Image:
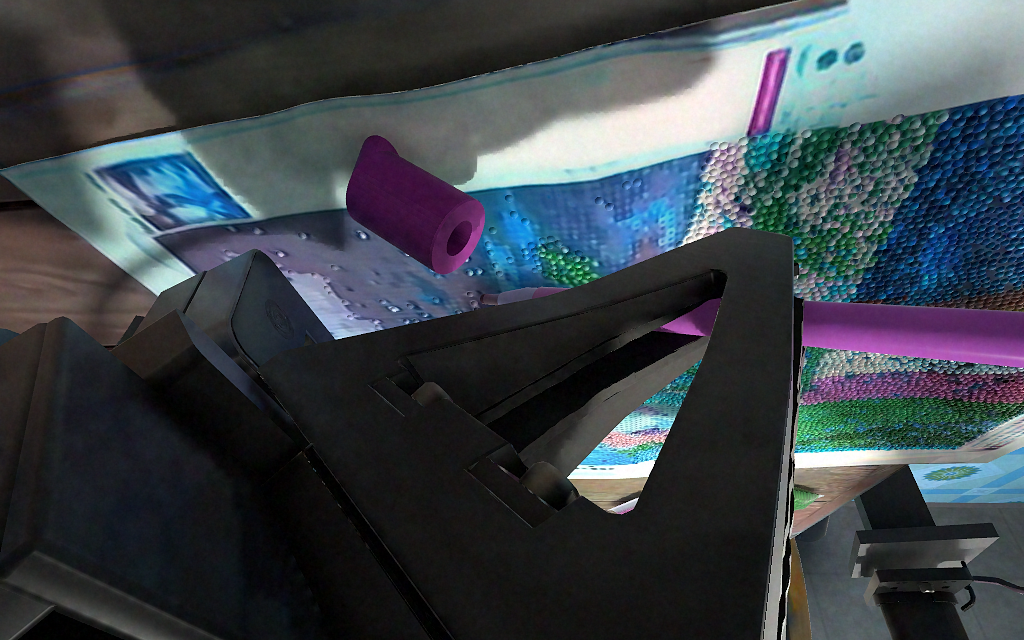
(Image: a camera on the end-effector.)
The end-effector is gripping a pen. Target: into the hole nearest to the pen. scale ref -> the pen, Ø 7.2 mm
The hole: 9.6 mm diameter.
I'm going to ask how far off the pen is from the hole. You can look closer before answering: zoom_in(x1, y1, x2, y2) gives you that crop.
zoom_in(380, 180, 540, 340)
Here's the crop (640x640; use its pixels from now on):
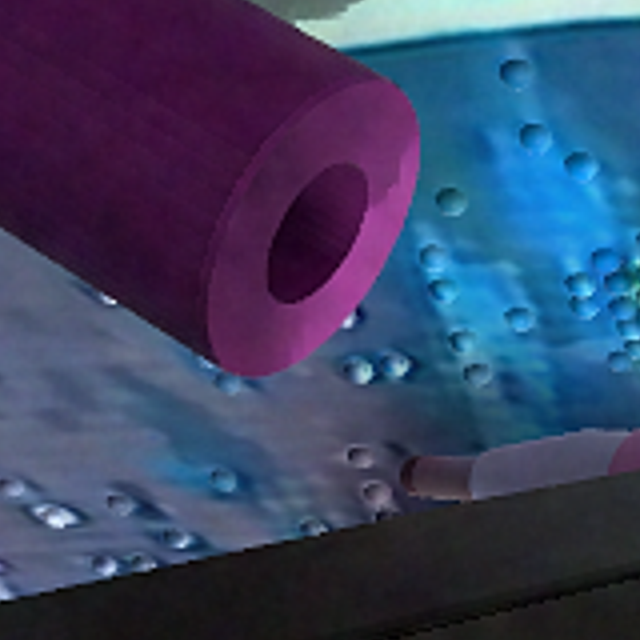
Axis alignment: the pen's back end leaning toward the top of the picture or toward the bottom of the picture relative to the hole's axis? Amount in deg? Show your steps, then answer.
Leading end at (410, 474)
10 mm back along its center line: (545, 485)
If it were straight, that would be at (544, 560)
The difference has a component of 65.4 px toward the top of the picture
At about 17.31 px/mm, that's 65.4 / 17.31 = 3.8 mm
Its back end leans asin(3.8 / 10) = 22° that way, so its leading end points toward the bottom of the picture
Answer: 22° up
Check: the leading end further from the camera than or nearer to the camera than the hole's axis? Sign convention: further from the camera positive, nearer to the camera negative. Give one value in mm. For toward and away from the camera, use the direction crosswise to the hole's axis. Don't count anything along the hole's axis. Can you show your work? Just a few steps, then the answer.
Leading end at (410, 474), hole at (318, 234)
Gap along the axis ≈ 12.7 mm
Pushed straight in, it lands at (250, 372)
Its miss has a component of 14.4 px further from the camera
Scale that way ≈ 7.69 px/mm
Offset = 14.4 / 7.69 = 1.9 mm
Answer: +1.9
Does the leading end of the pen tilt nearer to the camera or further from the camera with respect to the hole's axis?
Further
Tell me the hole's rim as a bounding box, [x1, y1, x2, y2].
[266, 161, 368, 303]
